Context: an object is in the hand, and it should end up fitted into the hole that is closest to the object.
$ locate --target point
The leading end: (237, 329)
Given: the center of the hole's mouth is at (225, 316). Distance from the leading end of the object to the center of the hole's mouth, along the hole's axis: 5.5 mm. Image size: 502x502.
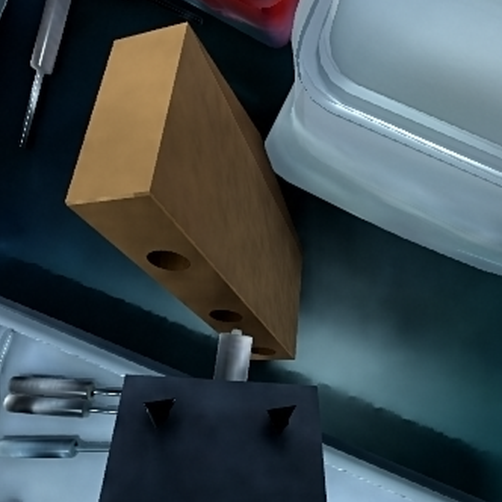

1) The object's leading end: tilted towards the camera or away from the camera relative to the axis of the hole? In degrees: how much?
towards, 15°
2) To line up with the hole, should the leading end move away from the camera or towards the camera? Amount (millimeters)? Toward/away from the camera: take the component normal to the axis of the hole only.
away, 4.4 mm
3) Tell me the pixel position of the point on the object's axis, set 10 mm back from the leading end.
(232, 360)
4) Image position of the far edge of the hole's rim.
(225, 321)
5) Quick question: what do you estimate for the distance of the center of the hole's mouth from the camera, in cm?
15.4 cm
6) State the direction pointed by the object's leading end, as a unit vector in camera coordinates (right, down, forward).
[0.13, -0.98, 0.13]
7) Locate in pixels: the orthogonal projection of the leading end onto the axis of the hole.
(223, 331)
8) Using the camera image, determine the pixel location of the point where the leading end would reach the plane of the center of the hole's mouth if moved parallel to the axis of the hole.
(239, 313)
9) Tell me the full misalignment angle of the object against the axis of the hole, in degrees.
15°
